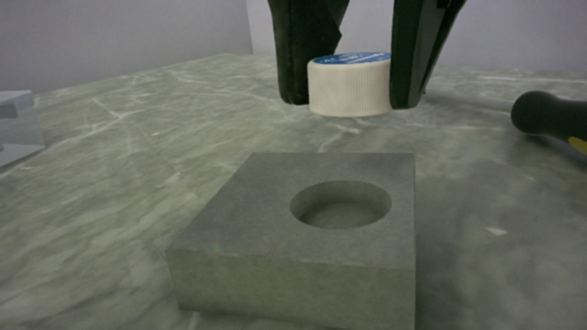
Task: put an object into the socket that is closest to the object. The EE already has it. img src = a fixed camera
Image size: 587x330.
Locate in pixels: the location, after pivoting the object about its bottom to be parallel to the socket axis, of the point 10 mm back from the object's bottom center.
(354, 73)

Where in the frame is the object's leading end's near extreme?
(357, 117)

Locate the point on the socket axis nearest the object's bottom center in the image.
(335, 122)

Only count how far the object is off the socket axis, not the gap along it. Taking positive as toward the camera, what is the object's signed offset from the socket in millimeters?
-17 mm

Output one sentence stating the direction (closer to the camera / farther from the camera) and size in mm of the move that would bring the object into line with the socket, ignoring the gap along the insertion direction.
Move it 17 mm closer to the camera.

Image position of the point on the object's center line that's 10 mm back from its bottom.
(355, 73)

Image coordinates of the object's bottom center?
(356, 105)

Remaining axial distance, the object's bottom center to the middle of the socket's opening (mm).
26 mm

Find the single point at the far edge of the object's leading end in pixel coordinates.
(354, 95)

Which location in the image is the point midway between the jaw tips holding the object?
(360, 100)

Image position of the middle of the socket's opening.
(340, 202)

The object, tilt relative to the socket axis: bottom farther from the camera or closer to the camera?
Closer

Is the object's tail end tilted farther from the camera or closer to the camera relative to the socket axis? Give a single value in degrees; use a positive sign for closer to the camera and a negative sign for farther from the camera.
-2

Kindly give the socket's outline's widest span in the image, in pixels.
102 px

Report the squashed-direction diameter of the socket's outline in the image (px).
49 px

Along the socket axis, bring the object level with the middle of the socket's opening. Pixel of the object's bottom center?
(359, 178)
